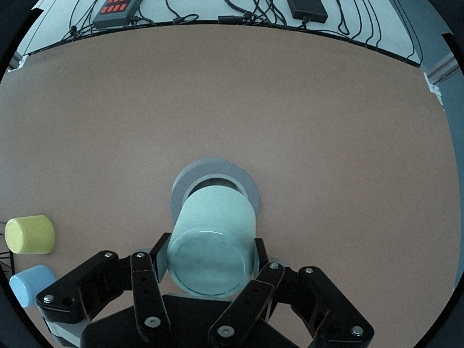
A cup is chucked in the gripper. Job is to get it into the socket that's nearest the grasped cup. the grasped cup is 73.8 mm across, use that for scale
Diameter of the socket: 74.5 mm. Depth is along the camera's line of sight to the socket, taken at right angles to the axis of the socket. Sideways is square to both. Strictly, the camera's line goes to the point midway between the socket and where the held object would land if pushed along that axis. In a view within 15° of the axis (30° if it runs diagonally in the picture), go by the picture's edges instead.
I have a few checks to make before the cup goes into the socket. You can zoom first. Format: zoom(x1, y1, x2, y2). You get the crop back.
zoom(120, 150, 300, 330)
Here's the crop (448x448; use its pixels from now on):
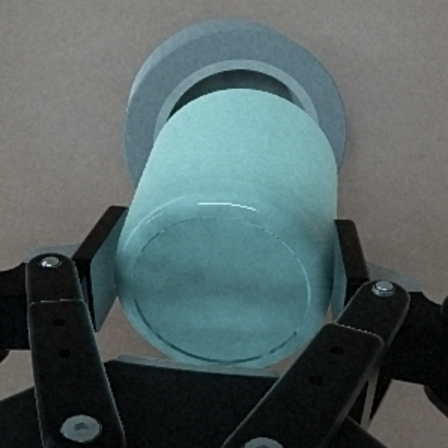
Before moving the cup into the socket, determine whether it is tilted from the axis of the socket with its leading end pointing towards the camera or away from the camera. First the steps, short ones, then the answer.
Leading end at [242, 180]
50 mm back along its center line: [230, 241]
If it were straight, that would be at [266, 242]
The difference has a component of 12.9 px towards the camera
At about 2.79 px/mm, that's 12.9 / 2.79 = 4.6 mm
Its back end leans asin(4.6 / 50) = 5° that way, so its leading end points away from the camera
So: Away
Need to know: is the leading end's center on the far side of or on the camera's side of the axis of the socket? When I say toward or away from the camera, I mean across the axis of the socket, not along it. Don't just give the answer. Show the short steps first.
Leading end at [242, 180], socket at [238, 142]
Gap along the axis ≈ 61.6 mm
Pushed straight in, it lands at [223, 133]
Its miss has a component of 14.5 px towards the camera
Scale that way ≈ 1.9 px/mm
Offset = 14.5 / 1.9 = 7.6 mm
So: Camera's side
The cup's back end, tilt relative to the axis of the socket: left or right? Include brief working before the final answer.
Leading end at [242, 180]
50 mm back along its center line: [230, 241]
If it were straight, that would be at [266, 242]
The difference has a component of 33.1 px left
At about 3.25 px/mm, that's 33.1 / 3.25 = 10.2 mm
Its back end leans asin(10.2 / 50) = 12° that way, so its leading end points right
So: Left
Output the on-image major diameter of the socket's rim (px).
148
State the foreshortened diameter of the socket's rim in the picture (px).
139
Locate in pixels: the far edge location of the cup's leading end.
[274, 258]
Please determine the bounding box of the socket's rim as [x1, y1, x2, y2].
[163, 69, 310, 209]
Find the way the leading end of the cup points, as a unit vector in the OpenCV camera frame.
[0.01, -0.17, 0.99]
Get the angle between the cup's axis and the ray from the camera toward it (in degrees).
22
